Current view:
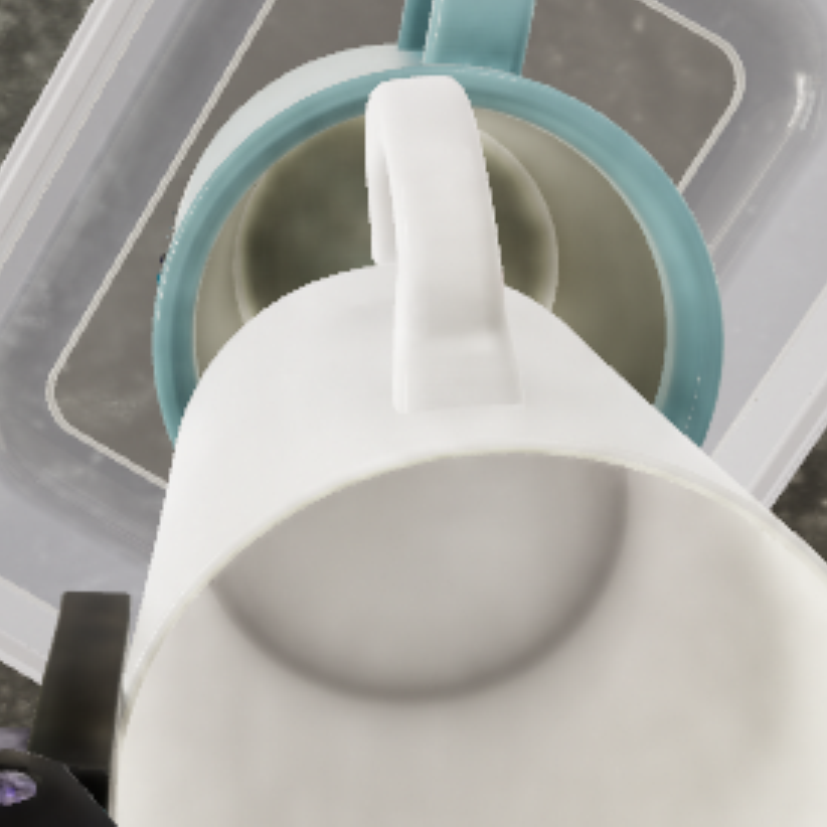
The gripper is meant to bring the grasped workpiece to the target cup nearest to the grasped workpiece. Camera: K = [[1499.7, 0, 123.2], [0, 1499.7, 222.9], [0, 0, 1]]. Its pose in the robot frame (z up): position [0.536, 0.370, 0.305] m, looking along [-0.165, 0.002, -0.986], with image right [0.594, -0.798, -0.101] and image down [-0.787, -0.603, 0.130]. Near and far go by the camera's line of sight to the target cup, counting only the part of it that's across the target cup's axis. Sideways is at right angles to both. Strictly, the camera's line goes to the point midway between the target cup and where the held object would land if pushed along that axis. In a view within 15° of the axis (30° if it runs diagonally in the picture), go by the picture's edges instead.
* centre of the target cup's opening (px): (433, 349)

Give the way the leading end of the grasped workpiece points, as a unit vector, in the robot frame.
[0.03, 0.07, -1.00]
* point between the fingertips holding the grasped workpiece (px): (453, 664)

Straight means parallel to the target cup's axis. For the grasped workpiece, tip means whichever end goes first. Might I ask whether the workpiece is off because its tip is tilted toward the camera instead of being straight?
Yes

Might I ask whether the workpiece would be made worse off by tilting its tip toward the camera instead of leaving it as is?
Yes

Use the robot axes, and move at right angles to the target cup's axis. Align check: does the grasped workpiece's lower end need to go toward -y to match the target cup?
no
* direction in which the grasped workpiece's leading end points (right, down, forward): [0.07, -0.20, 0.98]

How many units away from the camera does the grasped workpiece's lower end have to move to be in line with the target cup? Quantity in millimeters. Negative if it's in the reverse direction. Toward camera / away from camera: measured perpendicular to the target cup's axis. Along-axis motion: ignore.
-16

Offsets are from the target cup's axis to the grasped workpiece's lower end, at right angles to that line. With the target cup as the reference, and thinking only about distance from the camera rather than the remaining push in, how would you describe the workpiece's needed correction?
Closer to the camera
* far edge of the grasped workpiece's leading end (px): (472, 684)

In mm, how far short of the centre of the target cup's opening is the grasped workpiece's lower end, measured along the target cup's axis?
Unclear from nearly end-on: roughly 0 to 23 mm. A side view would help.
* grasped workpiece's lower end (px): (400, 485)

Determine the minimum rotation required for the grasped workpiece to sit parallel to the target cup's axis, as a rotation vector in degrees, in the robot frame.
[-4, 2, 0]
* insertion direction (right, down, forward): [0.10, -0.13, 0.99]
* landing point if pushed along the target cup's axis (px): (397, 474)
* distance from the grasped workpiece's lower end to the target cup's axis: 19 mm
